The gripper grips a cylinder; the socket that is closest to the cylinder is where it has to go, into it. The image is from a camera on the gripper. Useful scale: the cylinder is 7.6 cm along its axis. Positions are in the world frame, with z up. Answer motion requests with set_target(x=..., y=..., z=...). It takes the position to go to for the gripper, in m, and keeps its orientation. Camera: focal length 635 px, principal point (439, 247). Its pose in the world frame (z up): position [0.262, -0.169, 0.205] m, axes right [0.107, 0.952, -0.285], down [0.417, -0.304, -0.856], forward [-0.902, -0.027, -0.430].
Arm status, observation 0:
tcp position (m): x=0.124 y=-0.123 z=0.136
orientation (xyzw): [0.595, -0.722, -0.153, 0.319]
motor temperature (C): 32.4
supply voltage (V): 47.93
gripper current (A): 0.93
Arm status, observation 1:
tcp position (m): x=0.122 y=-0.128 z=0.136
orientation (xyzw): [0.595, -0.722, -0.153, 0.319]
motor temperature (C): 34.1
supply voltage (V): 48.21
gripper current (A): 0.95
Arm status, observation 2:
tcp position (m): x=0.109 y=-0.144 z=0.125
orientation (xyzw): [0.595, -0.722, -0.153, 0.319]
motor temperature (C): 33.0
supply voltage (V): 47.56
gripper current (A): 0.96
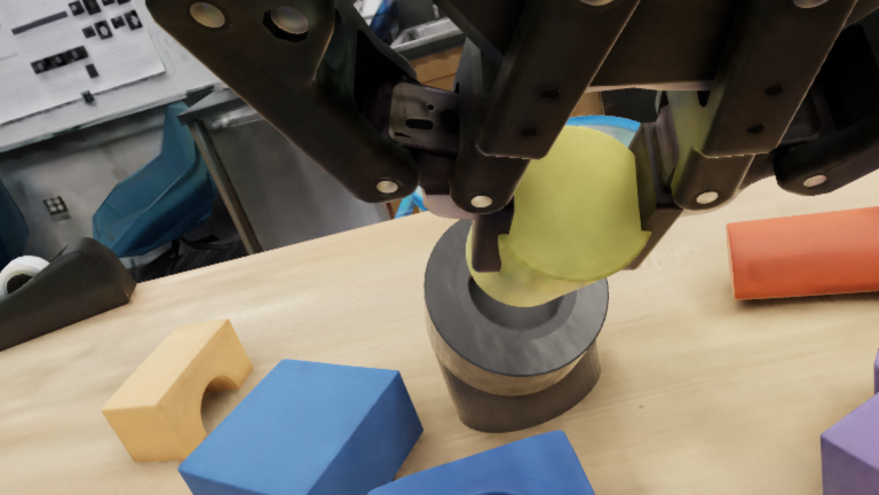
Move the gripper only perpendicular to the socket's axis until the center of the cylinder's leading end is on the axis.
set_target(x=0.105, y=-0.138, z=0.127)
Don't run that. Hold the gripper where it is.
set_target(x=0.109, y=-0.144, z=0.125)
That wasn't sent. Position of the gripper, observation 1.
x=0.122 y=-0.128 z=0.136
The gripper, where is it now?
x=0.109 y=-0.144 z=0.125
